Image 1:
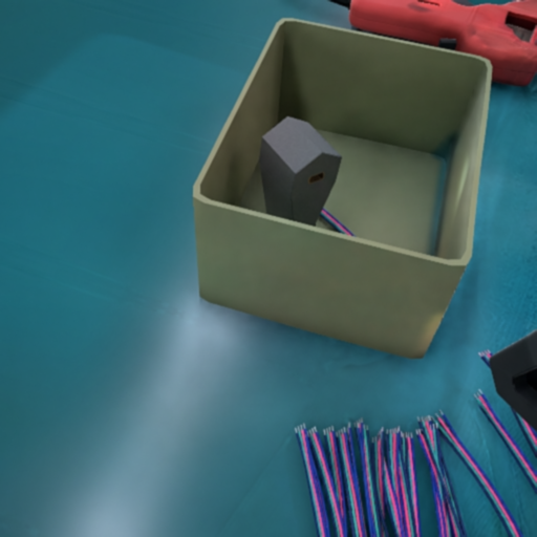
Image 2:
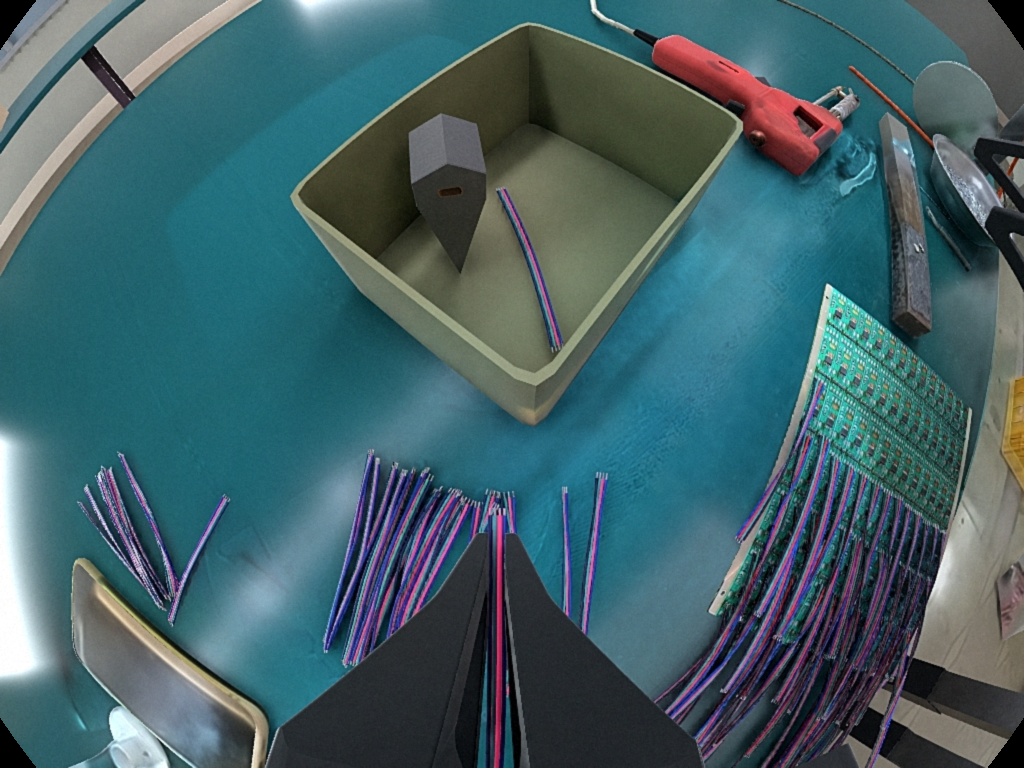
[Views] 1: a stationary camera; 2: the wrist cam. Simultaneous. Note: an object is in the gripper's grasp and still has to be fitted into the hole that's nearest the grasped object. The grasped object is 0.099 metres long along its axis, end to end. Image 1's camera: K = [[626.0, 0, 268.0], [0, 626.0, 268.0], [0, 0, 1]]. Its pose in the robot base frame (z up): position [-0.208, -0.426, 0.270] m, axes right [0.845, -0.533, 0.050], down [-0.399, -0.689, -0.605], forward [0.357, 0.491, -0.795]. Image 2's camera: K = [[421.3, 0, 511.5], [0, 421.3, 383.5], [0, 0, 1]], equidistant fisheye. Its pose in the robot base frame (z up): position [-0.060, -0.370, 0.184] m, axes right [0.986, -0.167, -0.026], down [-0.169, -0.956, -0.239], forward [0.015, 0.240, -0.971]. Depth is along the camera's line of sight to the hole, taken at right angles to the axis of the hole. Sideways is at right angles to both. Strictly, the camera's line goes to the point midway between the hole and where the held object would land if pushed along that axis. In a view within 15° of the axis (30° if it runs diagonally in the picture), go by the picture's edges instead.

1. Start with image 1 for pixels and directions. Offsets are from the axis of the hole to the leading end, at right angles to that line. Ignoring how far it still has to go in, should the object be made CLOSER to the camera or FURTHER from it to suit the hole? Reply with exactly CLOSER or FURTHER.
FURTHER
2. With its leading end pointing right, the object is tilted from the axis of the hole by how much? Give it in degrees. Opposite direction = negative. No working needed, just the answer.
+2
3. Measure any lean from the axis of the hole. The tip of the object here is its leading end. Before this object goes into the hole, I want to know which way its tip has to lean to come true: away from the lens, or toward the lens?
Toward the lens
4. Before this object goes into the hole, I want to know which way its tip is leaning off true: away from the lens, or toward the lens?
Away from the lens
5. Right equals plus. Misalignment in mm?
1.7 mm
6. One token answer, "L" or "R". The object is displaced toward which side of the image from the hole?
R
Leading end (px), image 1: [483, 351]
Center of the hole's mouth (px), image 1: [316, 177]
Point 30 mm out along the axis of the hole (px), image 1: [355, 219]
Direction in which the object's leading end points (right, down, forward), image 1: [-0.37, -0.62, 0.70]
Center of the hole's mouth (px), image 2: [450, 191]
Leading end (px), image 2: [497, 508]
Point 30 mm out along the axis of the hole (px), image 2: [459, 259]
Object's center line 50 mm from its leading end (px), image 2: [492, 686]
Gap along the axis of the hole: 109.4 mm
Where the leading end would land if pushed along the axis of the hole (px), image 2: [449, 186]
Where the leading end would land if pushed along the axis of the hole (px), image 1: [317, 173]
